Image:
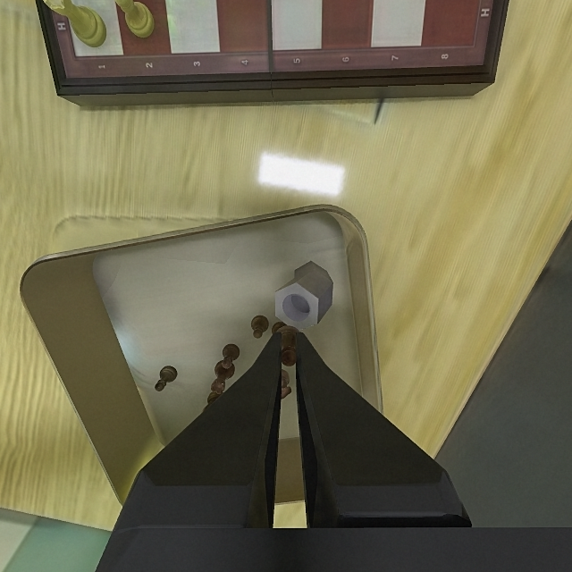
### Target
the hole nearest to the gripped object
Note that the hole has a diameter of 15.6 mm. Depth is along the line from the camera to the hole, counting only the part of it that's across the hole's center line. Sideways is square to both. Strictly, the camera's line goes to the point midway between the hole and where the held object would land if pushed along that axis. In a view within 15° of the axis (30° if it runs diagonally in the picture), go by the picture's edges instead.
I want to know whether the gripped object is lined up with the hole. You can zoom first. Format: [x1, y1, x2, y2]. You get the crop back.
[220, 290, 340, 410]
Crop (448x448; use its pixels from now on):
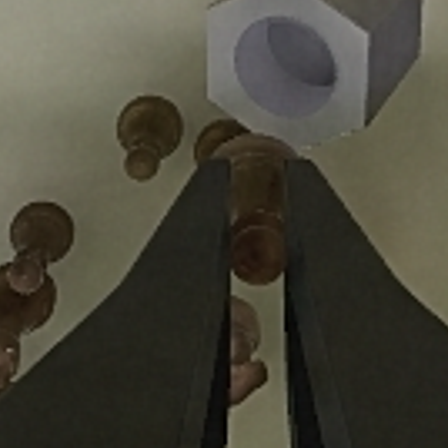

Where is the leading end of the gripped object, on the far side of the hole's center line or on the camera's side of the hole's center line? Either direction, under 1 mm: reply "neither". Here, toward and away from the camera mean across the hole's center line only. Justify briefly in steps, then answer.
Leading end at (255, 177), hole at (284, 67)
Gap along the axis ≈ 16.4 mm
Pushed straight in, it lands at (301, 125)
Its miss has a component of 30.4 px away from the camera
Scale that way ≈ 5.94 px/mm
Offset = 30.4 / 5.94 = 5.1 mm
So: Far side

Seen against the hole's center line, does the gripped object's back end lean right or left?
Right

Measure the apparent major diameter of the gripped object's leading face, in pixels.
102 px

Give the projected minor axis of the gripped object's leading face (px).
89 px

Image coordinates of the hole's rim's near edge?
(316, 32)

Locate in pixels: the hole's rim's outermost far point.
(253, 101)

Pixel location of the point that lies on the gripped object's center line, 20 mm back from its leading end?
(255, 269)

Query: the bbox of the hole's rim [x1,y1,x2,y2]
[234, 16, 336, 118]

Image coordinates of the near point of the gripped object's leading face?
(285, 140)

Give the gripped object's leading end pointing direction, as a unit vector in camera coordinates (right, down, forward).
[0.01, -0.33, 0.94]

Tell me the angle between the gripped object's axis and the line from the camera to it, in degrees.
30°

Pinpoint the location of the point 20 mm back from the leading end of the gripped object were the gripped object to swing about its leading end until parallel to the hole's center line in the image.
(184, 259)

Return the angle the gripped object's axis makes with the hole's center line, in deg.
23°
